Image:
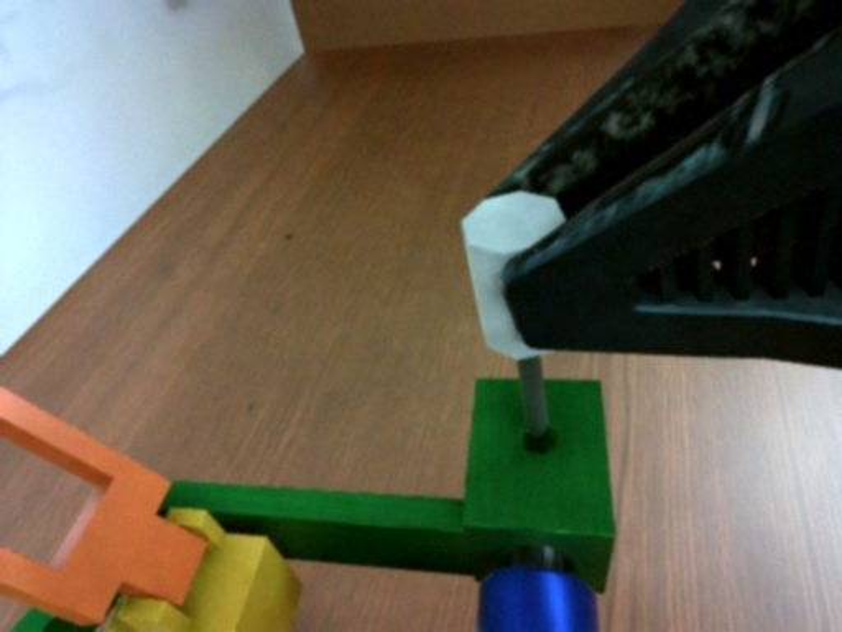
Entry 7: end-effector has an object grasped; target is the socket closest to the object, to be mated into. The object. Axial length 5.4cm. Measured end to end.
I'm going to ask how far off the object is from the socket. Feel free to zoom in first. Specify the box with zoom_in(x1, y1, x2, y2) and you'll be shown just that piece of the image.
zoom_in(450, 310, 620, 480)
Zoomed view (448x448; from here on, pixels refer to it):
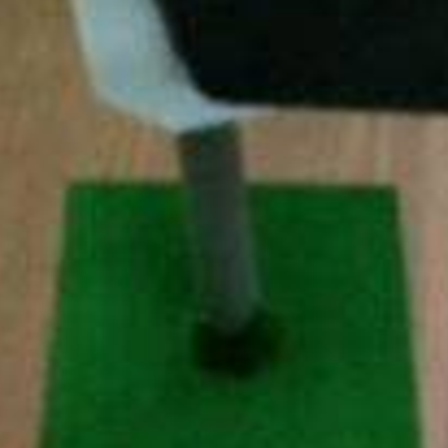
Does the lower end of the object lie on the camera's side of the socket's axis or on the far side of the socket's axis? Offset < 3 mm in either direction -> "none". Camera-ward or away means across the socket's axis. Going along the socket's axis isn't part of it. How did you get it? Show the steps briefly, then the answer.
Bottom at x=230, y=325, socket at x=227, y=335
Gap along the axis ≈ 1.2 mm
Pushed straight in, it lands at x=231, y=334
Its miss has a component of 1.2 px away from the camera
Scale that way ≈ 10.69 px/mm
Offset = 1.2 / 10.69 = 0.1 mm
So: none
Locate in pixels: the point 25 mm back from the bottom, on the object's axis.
x=205, y=117
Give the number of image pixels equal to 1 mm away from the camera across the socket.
10.7
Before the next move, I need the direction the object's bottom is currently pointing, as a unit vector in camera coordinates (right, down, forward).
[0.21, 0.71, 0.68]
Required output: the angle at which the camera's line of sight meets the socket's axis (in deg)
34°
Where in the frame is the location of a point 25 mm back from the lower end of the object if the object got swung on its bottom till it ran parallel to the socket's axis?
x=225, y=114
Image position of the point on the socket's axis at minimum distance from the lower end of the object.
x=227, y=326
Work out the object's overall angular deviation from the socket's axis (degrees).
3°
